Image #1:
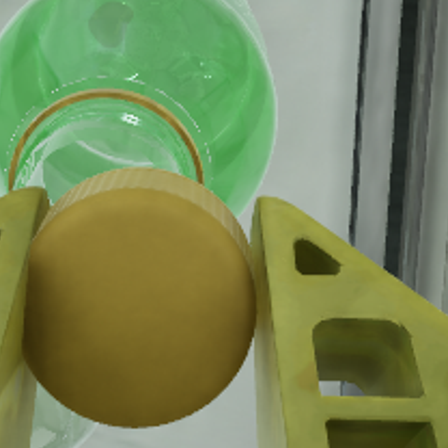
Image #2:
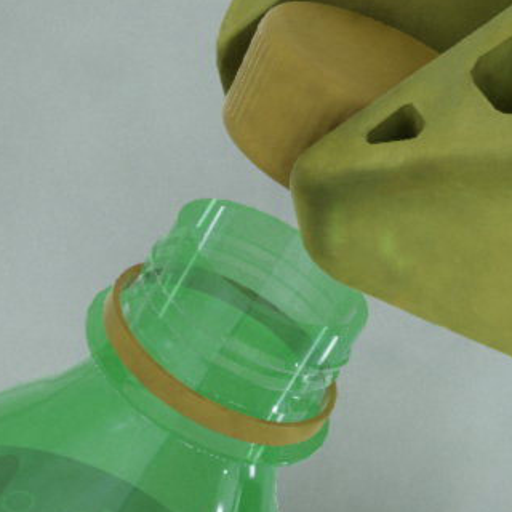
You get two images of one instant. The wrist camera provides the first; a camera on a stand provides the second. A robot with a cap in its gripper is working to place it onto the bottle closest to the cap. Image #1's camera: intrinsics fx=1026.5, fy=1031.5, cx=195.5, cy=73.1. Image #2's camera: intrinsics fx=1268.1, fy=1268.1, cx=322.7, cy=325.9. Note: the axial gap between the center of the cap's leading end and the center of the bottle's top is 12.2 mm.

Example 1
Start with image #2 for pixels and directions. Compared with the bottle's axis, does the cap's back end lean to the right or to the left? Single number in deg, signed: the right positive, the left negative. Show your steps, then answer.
Leading end at [341, 158]
10 mm back along its center line: [377, 84]
If it were straight, that would be at [385, 87]
The difference has a component of 7.8 px to the left
At about 8.87 px/mm, that's 7.8 / 8.87 = 0.9 mm
Its back end leans asin(0.9 / 10) = 5° that way, so its leading end points to the right
So: -5
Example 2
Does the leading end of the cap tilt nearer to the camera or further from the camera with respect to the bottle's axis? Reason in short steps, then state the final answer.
If it were straight, the cap would be seen about 71° from end-on
It's seen about 68° from end-on
Its back end leans 71 - 68 = 3° nearer to the camera, so its leading end points further from the camera
So: further
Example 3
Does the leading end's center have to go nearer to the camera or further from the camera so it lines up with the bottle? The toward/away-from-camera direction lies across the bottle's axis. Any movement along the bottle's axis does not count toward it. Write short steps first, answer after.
Image #2: leading end at [341, 158], bottle at [275, 264]
Image #1: leading end at [139, 280], bottle at [98, 213]
Let g be the gap along the axis, d the offset away from image #2's camera, and s the offset to the right in image #2
s ≈ 0.1 mm
In image #2 it looks 14.5 mm out along the axis: 0.91 g + 0.41 d = 14.5
In image #1 it looks 7.8 mm across the axis (right is positive): 0.95 d - 0.32 s = 7.8
Solving: g = 12.2 mm, d = 8.2 mm
So: nearer
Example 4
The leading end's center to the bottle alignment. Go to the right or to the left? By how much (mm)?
left, 0.1 mm
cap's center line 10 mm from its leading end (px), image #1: [135, 305]
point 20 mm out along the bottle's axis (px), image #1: [81, 268]
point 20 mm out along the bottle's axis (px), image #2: [363, 120]
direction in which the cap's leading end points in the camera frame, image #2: [-0.41, 0.77, 0.49]
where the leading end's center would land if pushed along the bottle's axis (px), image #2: [290, 240]
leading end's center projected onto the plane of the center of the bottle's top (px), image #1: [145, 246]
